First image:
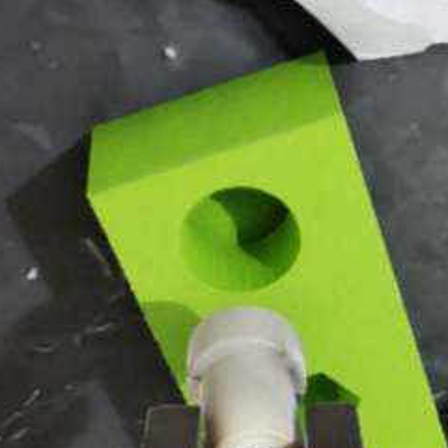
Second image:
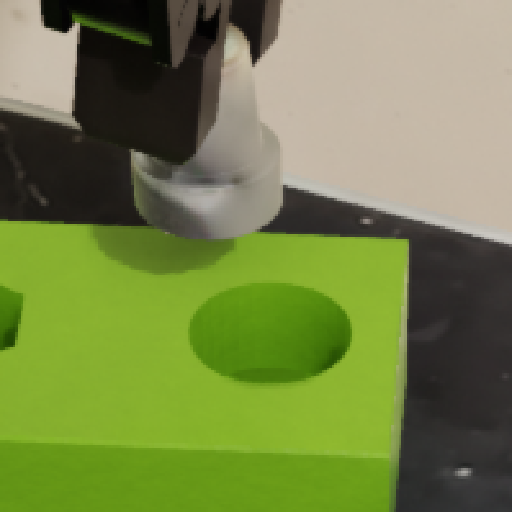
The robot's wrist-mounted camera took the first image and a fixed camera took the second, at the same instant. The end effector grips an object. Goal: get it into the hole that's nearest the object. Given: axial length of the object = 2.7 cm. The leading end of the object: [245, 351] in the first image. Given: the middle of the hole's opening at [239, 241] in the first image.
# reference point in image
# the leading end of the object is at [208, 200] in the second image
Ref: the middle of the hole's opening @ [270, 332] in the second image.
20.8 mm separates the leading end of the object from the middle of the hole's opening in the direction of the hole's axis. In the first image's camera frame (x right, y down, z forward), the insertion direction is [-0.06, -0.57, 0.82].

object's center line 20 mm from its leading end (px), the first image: [244, 431]
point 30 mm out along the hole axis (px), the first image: [250, 341]
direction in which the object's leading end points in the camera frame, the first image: [0.01, -0.58, 0.81]
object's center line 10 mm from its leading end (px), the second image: [208, 140]
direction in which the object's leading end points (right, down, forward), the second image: [-0.05, 0.80, 0.60]
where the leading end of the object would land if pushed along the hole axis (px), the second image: [210, 315]
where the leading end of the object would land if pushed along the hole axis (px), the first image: [238, 282]
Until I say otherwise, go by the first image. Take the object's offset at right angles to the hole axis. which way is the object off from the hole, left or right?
left
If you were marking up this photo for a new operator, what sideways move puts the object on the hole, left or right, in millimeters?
Right, 1.0 mm
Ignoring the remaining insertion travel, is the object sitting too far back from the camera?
Yes.
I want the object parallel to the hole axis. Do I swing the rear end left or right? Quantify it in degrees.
right, 4.4°
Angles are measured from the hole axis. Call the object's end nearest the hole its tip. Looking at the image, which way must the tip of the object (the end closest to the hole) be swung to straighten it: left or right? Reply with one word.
left
